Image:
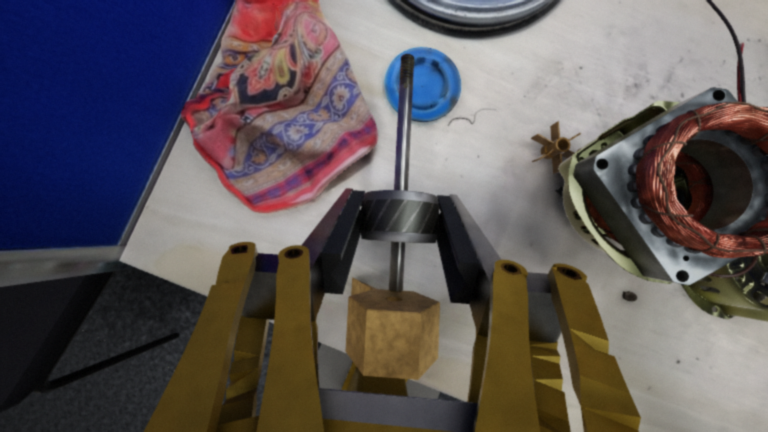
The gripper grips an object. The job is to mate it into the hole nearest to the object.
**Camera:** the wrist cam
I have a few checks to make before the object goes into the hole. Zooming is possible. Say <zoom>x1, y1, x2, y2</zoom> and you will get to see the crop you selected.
<zoom>340, 220, 440, 320</zoom>
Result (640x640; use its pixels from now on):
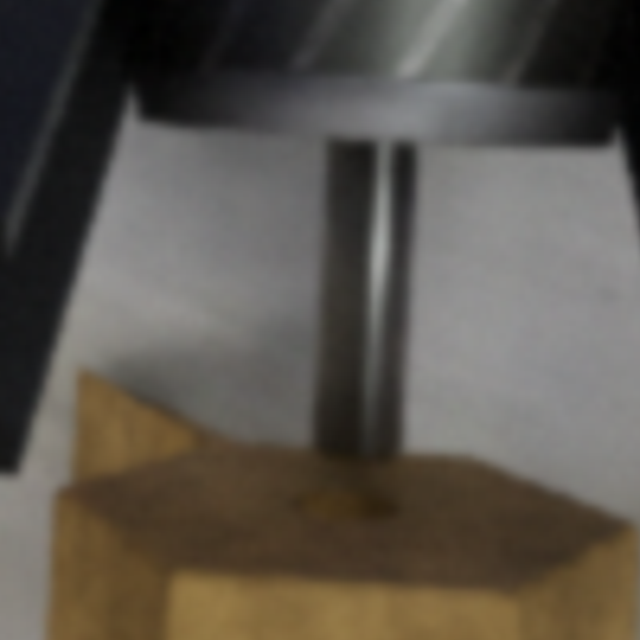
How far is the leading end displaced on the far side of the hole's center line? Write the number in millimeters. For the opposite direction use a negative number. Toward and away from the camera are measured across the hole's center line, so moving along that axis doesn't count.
6
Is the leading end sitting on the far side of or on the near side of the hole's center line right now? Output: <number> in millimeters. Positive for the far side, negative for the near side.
6
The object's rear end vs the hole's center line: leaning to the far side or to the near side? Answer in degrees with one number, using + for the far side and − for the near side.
0.0
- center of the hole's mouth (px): (345,505)
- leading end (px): (356,453)
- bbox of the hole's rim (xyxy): [293, 491, 397, 519]
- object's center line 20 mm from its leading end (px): (368,227)
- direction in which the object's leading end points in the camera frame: [-0.05, 1.00, -0.06]
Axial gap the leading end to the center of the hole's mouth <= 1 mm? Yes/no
no
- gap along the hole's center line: 3 mm
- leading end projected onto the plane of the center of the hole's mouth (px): (355,486)
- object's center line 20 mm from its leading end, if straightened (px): (367,227)
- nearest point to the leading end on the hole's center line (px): (347,470)
